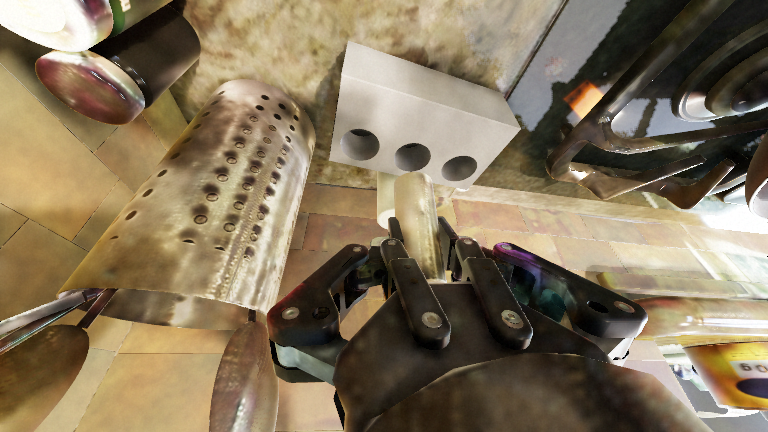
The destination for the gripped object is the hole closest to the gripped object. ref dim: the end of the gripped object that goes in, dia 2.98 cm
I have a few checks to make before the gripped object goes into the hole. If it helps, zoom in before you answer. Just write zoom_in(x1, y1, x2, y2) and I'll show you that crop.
zoom_in(330, 110, 530, 310)
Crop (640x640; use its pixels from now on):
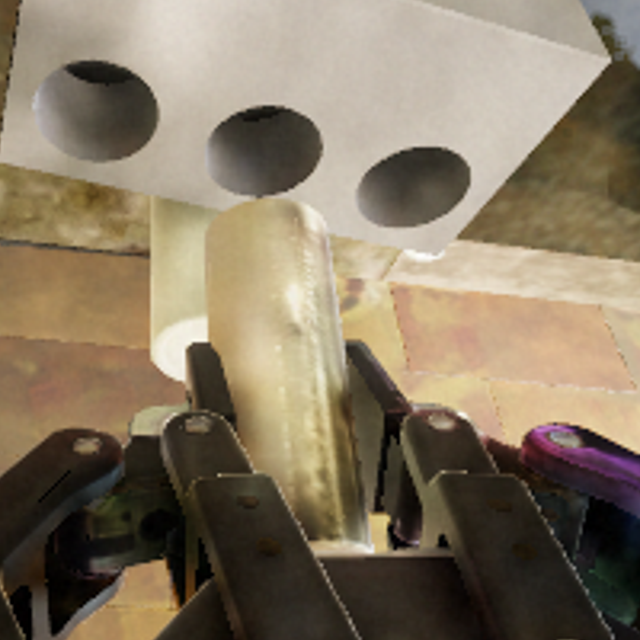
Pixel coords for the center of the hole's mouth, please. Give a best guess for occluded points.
(262, 154)
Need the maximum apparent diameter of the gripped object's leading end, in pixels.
124 px
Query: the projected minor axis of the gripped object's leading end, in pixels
76 px
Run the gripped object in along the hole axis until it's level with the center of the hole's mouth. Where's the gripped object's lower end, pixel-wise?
(255, 148)
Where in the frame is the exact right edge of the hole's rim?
(323, 146)
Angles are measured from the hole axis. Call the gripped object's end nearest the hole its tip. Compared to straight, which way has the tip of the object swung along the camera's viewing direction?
Toward the camera
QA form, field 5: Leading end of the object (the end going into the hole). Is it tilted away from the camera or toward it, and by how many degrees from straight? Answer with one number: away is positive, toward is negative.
-4°
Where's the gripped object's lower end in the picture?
(264, 237)
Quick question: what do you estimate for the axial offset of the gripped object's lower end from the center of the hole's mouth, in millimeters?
31.7 mm
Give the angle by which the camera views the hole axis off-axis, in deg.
42°
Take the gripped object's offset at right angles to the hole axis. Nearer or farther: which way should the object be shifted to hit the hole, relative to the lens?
Farther
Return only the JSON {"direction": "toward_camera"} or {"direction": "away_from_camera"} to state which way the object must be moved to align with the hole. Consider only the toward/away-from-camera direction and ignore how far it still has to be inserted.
{"direction": "away_from_camera"}
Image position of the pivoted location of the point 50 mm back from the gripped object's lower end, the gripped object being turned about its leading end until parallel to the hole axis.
(282, 417)
